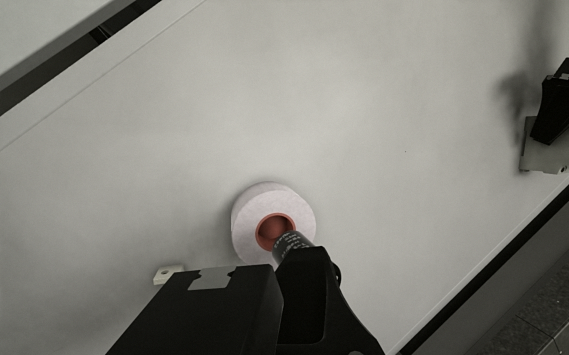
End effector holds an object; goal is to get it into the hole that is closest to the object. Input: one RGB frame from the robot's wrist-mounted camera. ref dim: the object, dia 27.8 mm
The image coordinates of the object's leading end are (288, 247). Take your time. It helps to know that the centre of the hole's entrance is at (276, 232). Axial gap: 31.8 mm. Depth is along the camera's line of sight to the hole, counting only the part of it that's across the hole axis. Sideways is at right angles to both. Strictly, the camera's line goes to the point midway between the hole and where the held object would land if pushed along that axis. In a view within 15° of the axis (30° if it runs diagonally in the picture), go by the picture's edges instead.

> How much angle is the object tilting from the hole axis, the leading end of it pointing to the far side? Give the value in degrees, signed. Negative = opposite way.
-5.3
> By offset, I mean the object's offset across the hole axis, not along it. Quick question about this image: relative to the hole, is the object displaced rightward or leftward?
It's displaced rightward.
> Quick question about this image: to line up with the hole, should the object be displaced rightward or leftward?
It should be displaced leftward.
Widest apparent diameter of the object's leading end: 39 px
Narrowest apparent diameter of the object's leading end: 30 px
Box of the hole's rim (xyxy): [257, 215, 293, 249]
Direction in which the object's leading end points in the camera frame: [-0.40, -0.19, 0.90]
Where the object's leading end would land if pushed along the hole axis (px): (279, 229)
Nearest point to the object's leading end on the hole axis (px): (285, 250)
